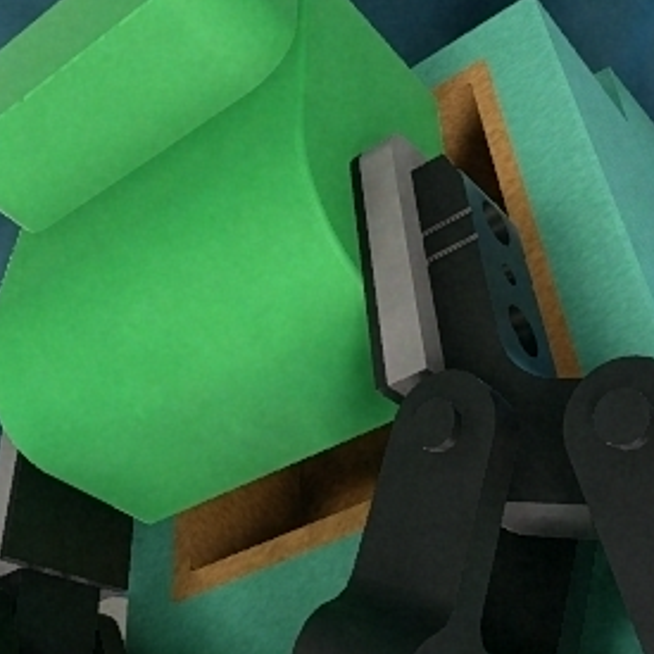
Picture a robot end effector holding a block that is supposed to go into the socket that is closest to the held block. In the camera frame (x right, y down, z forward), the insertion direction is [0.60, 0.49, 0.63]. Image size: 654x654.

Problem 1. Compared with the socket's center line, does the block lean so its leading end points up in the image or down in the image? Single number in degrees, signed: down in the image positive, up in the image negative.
4
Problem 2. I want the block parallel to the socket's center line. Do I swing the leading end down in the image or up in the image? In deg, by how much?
up, 4 deg
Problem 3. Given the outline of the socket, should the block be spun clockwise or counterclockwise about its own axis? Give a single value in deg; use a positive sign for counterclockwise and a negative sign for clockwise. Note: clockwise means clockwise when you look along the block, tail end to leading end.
1
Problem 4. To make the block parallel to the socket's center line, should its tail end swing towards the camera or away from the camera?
towards
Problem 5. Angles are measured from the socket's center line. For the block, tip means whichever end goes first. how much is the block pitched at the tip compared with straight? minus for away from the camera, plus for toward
+5°
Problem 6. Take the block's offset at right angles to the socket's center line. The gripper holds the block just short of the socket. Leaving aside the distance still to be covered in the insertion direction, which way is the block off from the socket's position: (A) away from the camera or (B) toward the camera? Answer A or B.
A
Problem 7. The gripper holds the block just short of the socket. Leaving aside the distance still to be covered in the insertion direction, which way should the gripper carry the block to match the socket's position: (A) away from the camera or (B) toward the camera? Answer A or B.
B
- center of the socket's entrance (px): (338, 312)
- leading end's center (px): (301, 298)
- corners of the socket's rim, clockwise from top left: (198, 245), (470, 81), (566, 420), (189, 572)
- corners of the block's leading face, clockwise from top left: (191, 244), (436, 97), (476, 384), (146, 525)
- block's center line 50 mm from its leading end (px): (75, 118)
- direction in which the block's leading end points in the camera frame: [0.61, 0.57, 0.55]
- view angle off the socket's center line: 47 deg
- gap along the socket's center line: 4.3 mm
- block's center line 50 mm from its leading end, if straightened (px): (70, 143)
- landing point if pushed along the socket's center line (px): (316, 308)
